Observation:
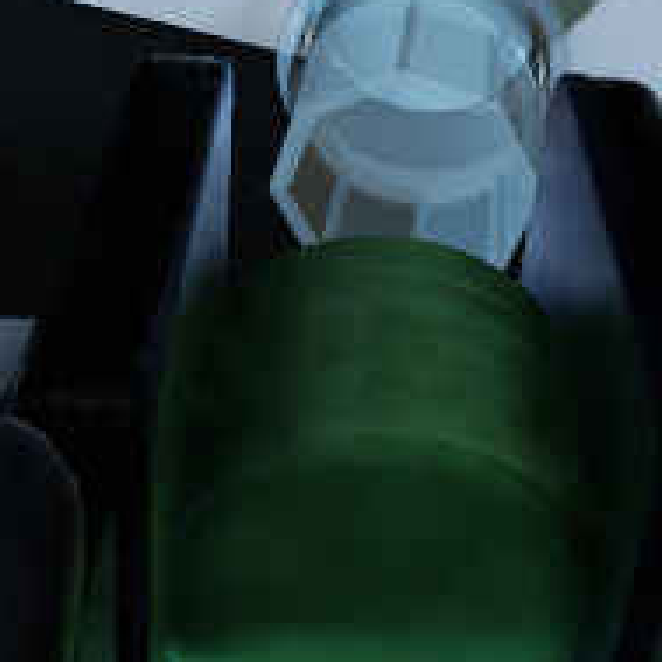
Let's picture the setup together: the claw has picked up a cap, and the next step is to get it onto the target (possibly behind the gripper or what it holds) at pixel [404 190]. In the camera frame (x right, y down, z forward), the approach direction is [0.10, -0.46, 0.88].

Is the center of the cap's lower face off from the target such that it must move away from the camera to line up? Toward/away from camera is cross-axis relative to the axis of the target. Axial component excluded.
No
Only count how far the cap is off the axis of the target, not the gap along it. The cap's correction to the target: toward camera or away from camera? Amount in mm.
Toward camera, 5.7 mm.
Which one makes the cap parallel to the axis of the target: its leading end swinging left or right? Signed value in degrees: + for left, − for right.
-6
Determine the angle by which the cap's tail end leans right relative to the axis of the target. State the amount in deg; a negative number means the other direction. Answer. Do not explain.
+6
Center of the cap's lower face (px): (376, 395)
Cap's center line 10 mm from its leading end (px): (376, 512)
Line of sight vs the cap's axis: 42°
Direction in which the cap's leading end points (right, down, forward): [0.00, -0.45, 0.89]
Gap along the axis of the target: 16.1 mm
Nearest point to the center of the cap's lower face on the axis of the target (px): (383, 328)
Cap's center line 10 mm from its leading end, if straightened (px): (359, 513)
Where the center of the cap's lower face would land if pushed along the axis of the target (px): (398, 251)
